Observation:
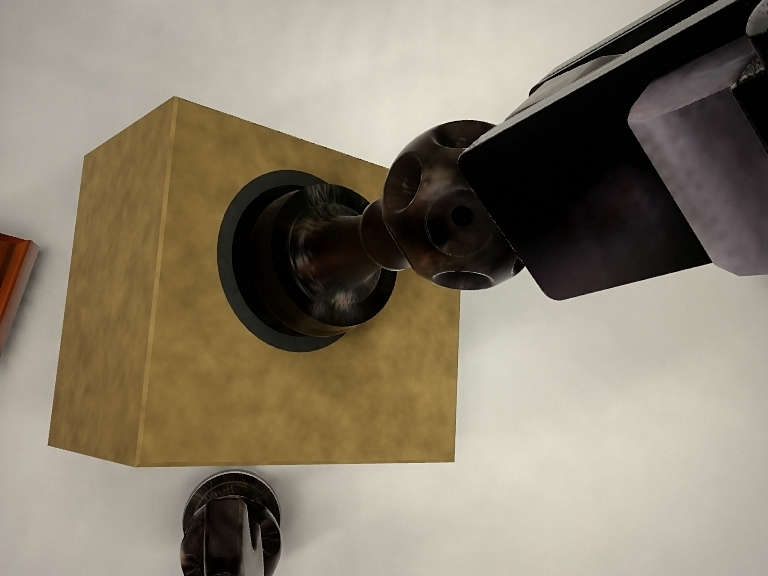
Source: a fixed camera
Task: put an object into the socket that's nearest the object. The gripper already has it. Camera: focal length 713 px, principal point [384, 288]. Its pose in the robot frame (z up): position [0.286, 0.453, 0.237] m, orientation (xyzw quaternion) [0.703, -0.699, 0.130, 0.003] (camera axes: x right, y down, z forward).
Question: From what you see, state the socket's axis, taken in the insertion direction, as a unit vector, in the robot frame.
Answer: [0.05, 0.50, -0.86]

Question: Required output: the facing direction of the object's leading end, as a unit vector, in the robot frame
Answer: [-0.04, 0.41, -0.91]

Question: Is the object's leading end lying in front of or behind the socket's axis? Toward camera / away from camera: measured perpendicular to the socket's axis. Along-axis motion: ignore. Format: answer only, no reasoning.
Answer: behind

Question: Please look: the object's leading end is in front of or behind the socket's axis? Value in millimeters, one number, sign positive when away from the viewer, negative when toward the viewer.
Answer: 1

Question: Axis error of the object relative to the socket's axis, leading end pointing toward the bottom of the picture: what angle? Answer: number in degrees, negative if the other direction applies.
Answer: 7

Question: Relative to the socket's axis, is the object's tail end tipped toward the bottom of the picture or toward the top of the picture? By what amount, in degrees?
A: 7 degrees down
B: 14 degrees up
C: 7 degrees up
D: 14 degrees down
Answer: C

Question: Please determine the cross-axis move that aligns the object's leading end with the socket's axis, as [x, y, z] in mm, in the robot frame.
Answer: [1.1, 0.9, 0.6]

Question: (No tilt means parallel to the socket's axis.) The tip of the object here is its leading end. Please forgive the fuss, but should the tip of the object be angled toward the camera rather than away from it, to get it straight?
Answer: Yes

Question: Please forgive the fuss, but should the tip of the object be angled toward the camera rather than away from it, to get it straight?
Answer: Yes

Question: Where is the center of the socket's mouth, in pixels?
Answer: [300, 260]

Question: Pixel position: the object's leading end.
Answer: [315, 264]

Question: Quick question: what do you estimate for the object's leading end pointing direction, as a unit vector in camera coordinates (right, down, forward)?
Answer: [-0.57, 0.19, 0.80]

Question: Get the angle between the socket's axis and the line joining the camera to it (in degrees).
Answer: 35

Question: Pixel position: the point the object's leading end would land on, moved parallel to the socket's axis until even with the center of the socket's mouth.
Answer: [304, 266]

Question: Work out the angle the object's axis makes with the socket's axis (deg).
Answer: 8
